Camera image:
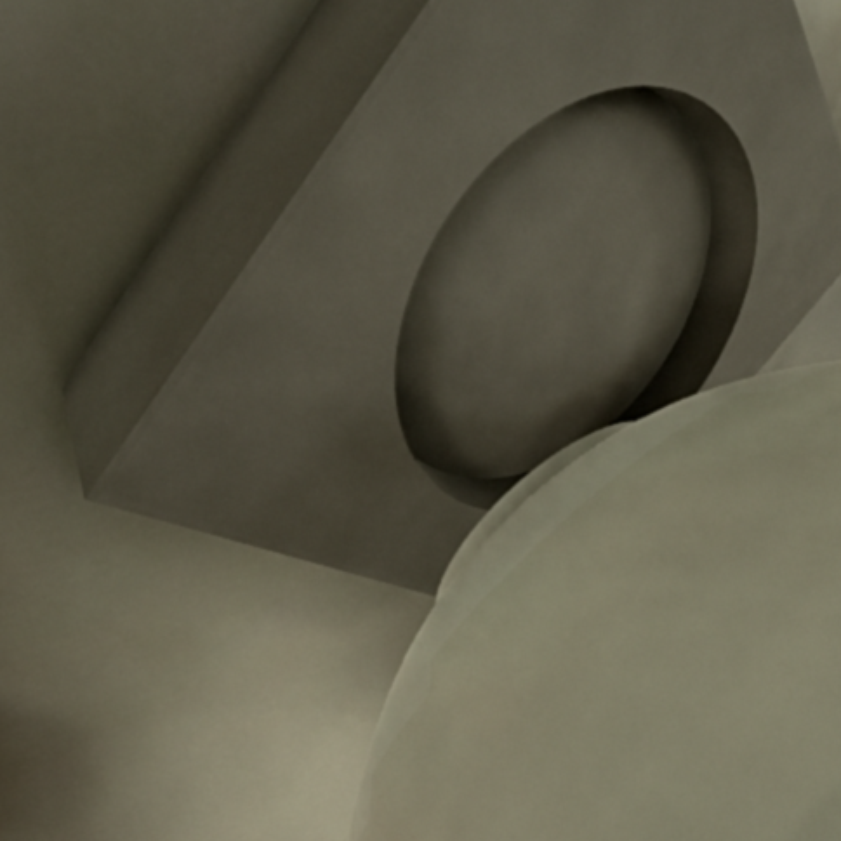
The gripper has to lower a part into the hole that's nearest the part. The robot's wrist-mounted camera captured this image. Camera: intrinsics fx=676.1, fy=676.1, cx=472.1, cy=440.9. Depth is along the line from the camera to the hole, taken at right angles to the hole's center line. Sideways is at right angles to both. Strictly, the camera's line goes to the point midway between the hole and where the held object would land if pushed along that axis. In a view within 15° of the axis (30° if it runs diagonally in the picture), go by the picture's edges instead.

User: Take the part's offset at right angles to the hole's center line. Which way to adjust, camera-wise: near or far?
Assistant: Far.
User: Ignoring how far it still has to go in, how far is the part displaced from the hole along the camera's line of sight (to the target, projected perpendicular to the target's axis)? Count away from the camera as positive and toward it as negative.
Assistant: -2 mm
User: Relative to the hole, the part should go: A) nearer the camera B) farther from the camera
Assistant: B
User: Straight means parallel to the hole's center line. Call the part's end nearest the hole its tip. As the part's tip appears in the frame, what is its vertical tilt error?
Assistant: Tip tilted up
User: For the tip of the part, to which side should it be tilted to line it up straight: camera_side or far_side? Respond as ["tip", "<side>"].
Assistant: ["tip", "far_side"]
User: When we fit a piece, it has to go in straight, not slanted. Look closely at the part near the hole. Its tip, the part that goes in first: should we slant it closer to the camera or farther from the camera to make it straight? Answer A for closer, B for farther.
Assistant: B
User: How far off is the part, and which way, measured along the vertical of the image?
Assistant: 32 mm toward the bottom
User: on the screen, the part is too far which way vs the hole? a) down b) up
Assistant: a
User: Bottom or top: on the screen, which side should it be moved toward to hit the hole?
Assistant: top
